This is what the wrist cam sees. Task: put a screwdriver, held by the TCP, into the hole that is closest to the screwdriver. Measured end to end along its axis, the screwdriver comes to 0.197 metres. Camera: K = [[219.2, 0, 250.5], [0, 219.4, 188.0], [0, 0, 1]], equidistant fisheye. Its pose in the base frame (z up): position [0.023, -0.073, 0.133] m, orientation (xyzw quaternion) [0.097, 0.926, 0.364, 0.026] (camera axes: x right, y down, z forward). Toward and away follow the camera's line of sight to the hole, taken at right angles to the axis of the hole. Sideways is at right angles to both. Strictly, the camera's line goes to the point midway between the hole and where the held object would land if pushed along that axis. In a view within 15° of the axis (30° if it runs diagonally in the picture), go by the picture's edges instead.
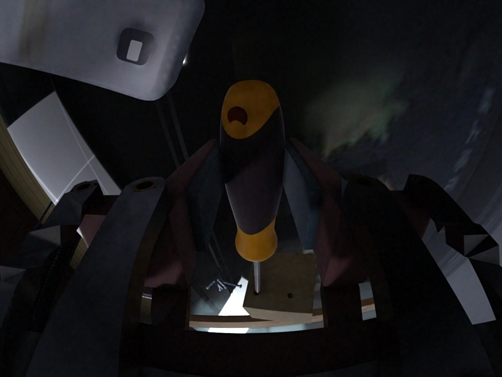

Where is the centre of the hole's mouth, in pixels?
(256,292)
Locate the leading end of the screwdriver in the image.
(257,292)
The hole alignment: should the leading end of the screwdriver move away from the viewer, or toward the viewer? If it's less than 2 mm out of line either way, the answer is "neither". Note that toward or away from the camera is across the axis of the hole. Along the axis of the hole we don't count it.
neither
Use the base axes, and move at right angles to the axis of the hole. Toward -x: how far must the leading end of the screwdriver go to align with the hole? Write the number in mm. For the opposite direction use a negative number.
-2.1
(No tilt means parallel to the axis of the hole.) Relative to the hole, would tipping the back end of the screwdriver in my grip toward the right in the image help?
No
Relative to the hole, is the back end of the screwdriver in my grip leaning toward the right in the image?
Yes
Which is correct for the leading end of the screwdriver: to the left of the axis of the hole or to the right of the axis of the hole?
Right
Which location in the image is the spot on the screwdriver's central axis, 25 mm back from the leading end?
(257,282)
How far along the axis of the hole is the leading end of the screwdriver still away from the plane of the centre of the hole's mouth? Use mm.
Unclear at this size: probably 0 to 10 mm. A closer look would settle it.
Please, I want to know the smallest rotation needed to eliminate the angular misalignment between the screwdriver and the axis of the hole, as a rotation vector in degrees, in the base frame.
[-1, 0, 10]
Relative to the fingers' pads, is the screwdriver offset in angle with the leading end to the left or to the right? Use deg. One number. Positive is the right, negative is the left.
1
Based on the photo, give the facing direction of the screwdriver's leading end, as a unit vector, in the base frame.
[0.17, 0.99, 0.02]
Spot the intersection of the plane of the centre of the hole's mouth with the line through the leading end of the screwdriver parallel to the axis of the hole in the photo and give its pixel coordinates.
(258,292)
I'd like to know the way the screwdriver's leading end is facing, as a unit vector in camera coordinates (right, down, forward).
[0.03, 0.75, 0.66]
